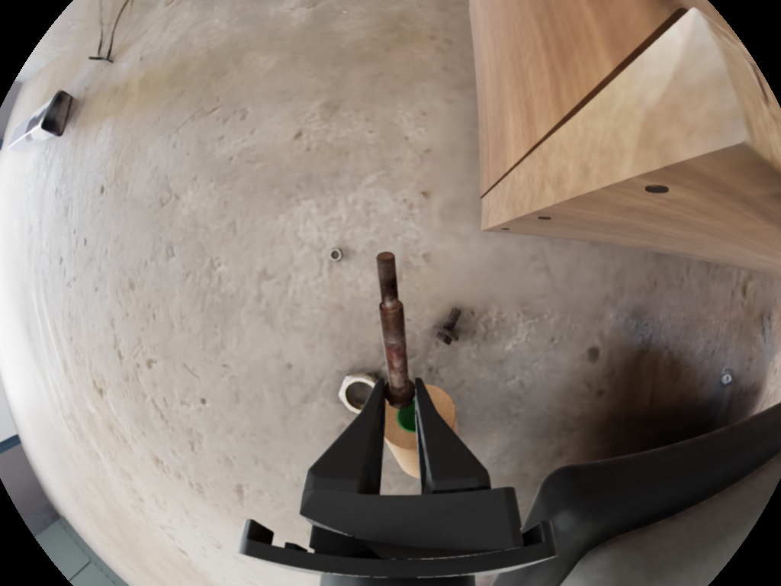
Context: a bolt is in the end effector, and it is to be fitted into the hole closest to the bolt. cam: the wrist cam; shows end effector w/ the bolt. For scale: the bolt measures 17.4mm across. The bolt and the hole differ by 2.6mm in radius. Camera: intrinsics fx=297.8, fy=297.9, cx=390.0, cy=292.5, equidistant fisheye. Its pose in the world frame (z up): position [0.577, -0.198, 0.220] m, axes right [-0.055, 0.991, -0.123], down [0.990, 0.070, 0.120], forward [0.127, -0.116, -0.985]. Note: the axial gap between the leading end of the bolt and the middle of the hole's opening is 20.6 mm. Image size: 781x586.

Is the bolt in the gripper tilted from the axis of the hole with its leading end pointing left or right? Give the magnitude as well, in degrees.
7 degrees left
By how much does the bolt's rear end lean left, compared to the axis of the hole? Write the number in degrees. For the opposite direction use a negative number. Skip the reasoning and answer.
-7
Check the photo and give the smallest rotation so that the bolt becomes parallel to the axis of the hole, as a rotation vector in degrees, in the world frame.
[4, 1, 6]
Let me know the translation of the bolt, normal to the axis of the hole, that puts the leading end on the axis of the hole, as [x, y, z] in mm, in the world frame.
[-1.8, 5.5, -0.8]
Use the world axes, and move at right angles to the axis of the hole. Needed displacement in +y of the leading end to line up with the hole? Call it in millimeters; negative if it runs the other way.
+5.5
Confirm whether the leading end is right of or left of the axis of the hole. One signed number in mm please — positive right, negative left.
-5.8
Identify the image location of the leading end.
(400, 399)
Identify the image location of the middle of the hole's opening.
(416, 414)
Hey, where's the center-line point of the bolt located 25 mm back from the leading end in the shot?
(397, 373)
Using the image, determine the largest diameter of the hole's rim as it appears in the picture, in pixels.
37
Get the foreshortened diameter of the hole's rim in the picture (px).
31
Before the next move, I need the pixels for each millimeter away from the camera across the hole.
1.4
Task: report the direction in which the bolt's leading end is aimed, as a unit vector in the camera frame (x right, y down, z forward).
[0.08, 0.80, 0.59]
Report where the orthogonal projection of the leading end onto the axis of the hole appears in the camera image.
(411, 397)
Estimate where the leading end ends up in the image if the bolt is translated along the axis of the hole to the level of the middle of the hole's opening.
(407, 417)
